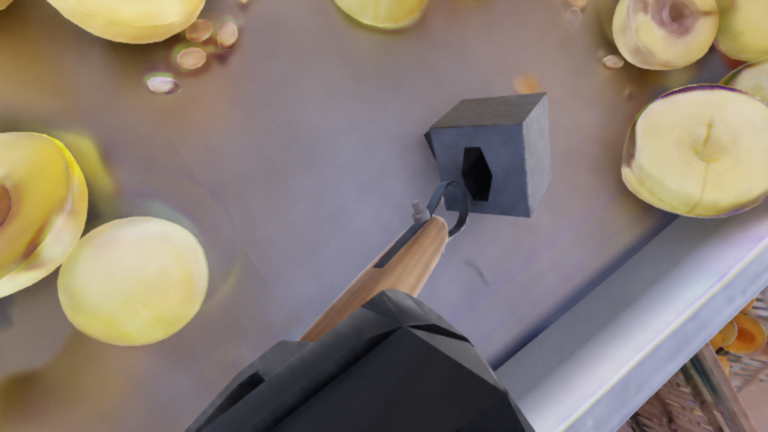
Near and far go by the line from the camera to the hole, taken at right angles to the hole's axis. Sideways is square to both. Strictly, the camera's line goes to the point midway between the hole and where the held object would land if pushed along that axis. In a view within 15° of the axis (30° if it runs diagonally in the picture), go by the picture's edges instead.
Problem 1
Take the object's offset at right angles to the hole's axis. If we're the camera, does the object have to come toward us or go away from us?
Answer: toward us

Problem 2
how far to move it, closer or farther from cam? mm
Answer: closer, 8.5 mm

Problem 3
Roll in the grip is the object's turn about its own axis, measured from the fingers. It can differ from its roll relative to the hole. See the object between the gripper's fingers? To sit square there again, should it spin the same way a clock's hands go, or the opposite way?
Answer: It should spin the opposite way to a clock's hands, by 13°.
